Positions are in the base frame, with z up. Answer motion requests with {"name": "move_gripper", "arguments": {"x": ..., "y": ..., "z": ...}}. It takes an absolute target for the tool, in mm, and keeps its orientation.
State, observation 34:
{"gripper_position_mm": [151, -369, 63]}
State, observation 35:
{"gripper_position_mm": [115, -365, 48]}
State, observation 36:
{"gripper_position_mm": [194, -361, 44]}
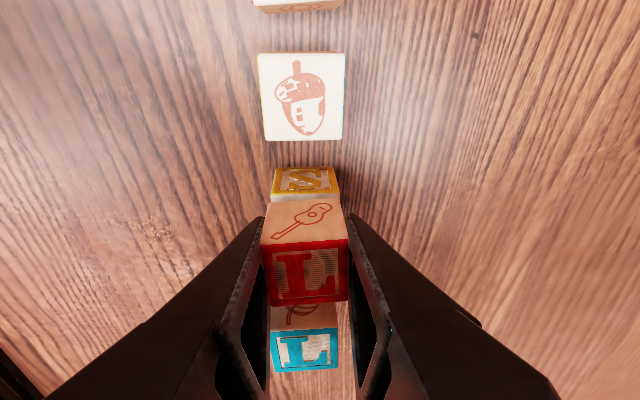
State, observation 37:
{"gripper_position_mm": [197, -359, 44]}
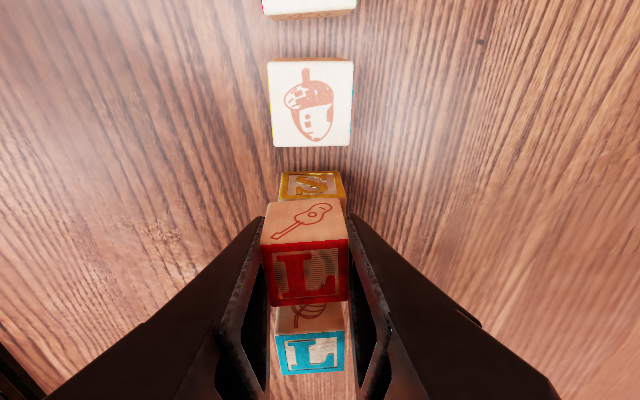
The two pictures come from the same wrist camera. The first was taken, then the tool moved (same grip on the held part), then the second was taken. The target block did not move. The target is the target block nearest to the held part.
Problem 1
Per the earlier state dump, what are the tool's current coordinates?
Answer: [197, -359, 44]
